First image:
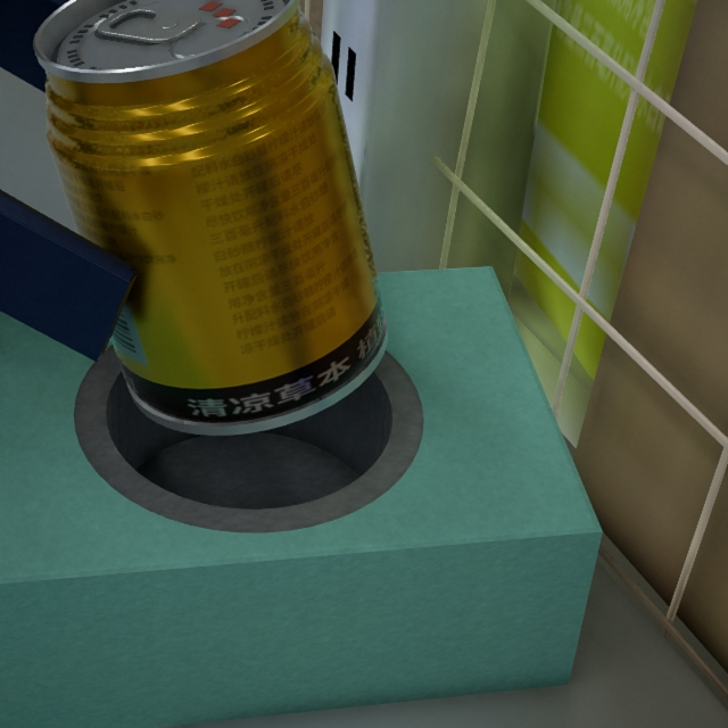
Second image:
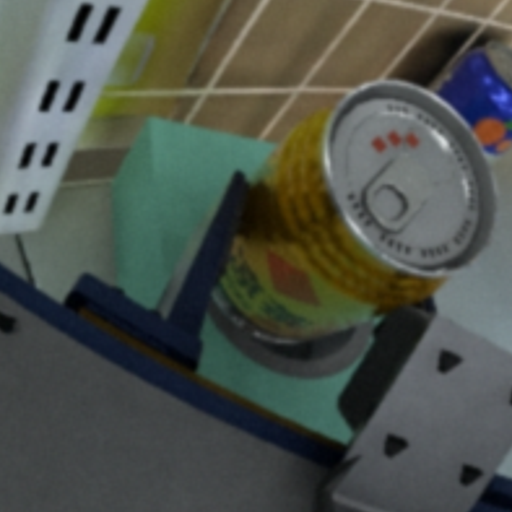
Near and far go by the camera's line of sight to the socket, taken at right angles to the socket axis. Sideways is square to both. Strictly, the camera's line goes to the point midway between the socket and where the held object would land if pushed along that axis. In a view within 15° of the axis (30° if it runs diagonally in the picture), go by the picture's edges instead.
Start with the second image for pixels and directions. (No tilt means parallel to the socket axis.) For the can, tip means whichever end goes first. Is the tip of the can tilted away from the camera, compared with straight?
Yes
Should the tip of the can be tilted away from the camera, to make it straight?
No
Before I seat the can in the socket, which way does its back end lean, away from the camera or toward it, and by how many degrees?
Toward the camera, by 14.3 degrees.
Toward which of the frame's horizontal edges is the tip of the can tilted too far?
Toward the top edge
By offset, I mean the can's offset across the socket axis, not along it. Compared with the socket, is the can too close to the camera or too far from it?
Too close
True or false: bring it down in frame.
True
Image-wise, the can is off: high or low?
High
